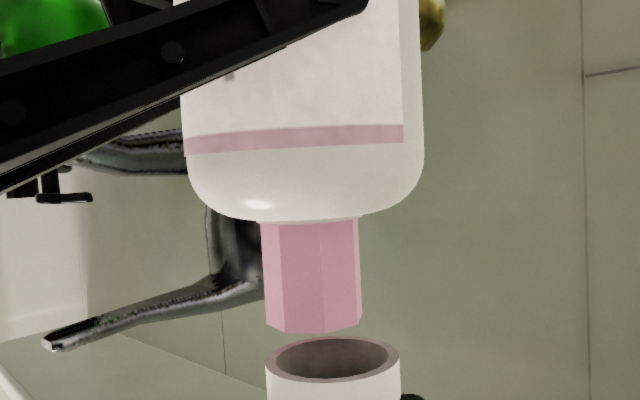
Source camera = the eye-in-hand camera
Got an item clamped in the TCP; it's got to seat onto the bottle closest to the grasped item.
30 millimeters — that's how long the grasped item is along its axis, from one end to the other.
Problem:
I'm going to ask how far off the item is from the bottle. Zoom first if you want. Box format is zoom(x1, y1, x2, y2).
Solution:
zoom(240, 170, 470, 400)
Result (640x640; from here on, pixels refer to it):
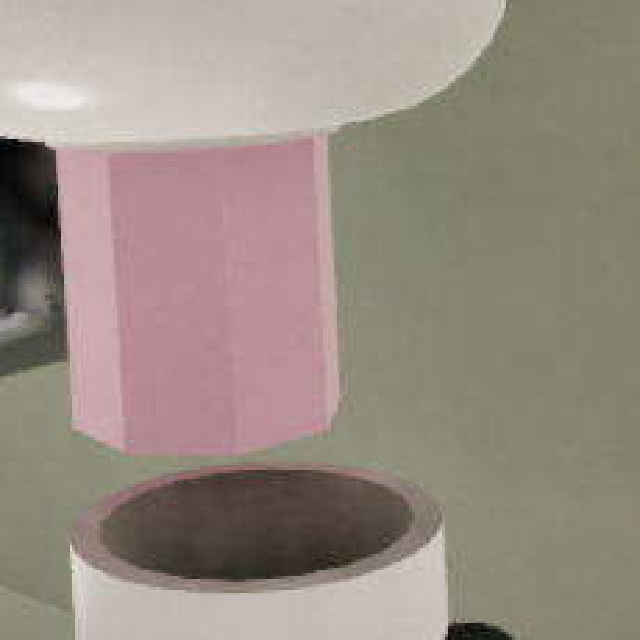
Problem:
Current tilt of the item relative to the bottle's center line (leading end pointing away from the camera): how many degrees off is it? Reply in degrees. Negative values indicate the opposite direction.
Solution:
1
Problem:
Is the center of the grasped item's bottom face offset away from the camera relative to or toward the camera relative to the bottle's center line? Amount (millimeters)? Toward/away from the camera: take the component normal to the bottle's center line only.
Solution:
toward, 7.7 mm
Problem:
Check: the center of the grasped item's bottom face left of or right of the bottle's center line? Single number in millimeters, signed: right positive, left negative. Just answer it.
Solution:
2.6
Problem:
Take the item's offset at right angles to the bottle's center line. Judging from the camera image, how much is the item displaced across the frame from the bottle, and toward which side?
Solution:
2.6 mm toward the right
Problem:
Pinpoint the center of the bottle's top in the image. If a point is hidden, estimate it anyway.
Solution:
(210, 414)
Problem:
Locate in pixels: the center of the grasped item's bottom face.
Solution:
(255, 519)
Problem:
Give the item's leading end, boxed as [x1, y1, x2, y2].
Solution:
[69, 461, 442, 593]
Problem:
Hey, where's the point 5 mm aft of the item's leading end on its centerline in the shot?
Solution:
(260, 596)
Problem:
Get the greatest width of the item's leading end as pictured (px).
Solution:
374 px
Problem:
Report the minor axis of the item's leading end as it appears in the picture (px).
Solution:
130 px
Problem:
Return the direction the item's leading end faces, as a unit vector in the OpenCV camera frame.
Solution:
[-0.06, -1.00, -0.05]
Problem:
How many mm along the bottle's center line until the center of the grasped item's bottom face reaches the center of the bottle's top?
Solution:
4.7 mm
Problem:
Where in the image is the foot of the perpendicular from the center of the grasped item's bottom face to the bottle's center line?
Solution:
(214, 480)
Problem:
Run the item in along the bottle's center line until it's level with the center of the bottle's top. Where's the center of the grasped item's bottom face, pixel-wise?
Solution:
(251, 447)
